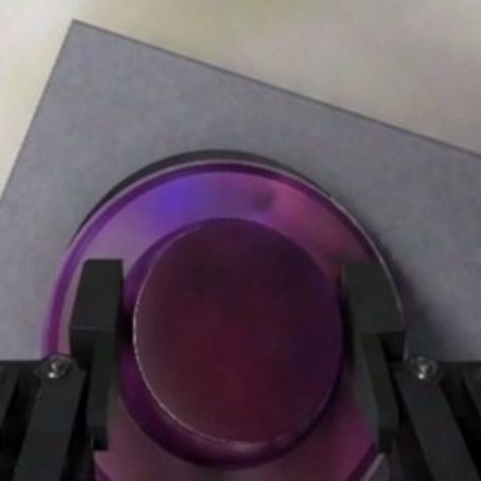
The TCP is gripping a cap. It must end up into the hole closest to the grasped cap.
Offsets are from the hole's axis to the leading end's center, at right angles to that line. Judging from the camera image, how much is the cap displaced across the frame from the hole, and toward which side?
4.1 mm toward the right

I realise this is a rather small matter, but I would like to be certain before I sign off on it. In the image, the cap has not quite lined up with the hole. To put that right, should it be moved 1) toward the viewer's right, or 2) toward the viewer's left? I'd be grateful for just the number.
2

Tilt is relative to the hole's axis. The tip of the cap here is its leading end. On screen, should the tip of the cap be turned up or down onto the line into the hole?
up

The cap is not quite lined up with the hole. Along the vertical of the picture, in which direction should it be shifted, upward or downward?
Upward

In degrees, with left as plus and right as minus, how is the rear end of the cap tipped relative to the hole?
-9°

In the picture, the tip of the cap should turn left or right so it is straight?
right

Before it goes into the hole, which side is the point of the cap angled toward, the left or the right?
It's angled toward the left.
